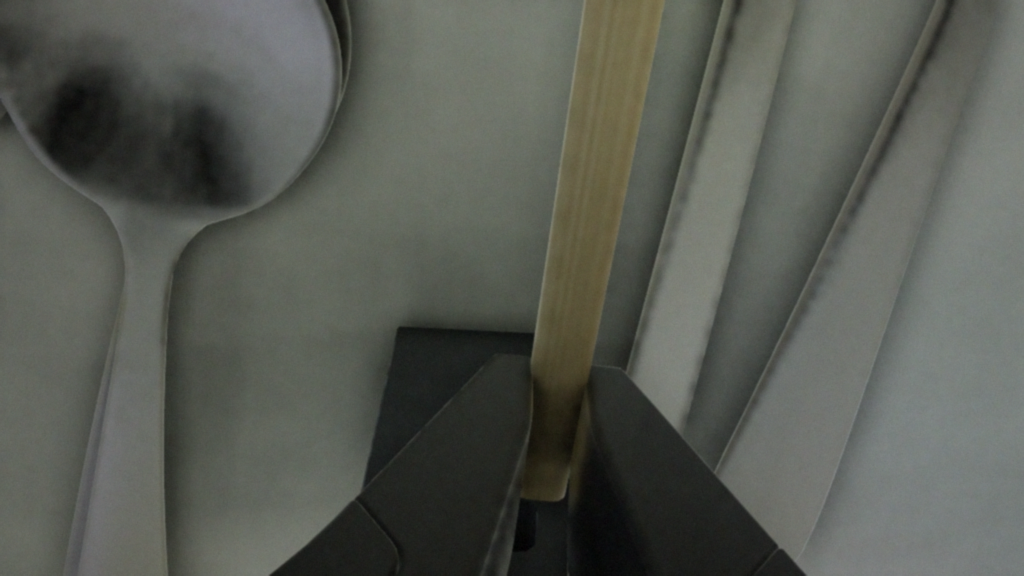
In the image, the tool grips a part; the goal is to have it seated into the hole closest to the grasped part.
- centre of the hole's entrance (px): (503, 524)
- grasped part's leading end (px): (539, 483)
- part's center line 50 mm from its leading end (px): (605, 106)
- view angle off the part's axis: 38 degrees
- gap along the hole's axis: 7 mm
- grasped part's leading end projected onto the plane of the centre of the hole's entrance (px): (537, 527)
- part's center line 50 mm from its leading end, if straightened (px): (560, 69)

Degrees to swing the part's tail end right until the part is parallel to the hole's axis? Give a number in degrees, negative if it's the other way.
-4

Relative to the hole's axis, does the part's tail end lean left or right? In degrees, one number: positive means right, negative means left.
4

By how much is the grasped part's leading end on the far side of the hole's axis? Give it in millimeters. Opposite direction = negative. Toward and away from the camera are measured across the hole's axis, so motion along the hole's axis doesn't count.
0

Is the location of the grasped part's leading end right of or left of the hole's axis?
right

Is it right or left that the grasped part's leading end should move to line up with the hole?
left

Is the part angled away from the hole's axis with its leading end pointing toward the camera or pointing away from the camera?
away
